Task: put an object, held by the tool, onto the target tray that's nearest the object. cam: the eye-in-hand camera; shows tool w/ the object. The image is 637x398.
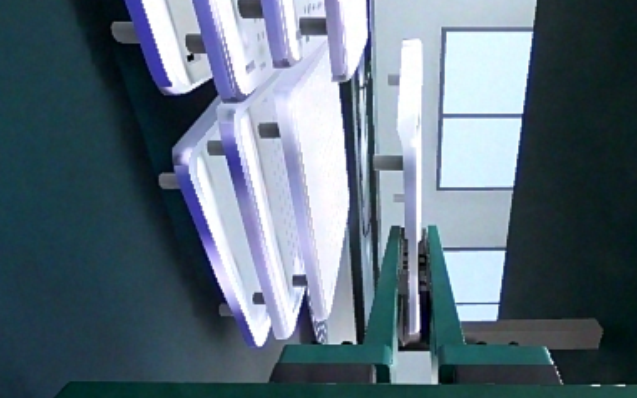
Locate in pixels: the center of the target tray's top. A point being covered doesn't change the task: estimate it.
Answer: [332, 172]
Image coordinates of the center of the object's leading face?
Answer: [386, 185]
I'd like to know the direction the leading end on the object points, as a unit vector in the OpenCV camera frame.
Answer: [-1.00, -0.01, 0.04]
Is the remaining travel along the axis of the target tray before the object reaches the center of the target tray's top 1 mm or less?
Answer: No
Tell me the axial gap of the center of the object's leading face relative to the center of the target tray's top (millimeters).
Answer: 30 mm
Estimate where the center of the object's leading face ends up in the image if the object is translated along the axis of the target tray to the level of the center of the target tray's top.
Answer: [330, 185]
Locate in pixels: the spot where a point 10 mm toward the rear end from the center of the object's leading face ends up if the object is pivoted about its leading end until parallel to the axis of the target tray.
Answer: [405, 185]
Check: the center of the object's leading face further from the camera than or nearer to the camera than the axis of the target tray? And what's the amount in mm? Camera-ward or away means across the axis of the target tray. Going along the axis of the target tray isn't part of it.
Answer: Can't tell exactly from this view: probably between 16 mm nearer and 7 mm further. A closer look or another angle would help.
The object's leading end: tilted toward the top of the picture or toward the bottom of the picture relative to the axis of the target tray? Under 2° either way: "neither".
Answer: neither
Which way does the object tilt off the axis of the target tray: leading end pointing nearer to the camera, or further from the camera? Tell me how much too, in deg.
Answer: Further, 3°
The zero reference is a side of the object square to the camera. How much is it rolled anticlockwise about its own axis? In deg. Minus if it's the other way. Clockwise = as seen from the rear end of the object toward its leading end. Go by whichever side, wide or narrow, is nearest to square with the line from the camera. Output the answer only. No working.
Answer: 35
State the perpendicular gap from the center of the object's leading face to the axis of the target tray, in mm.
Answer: 10 mm
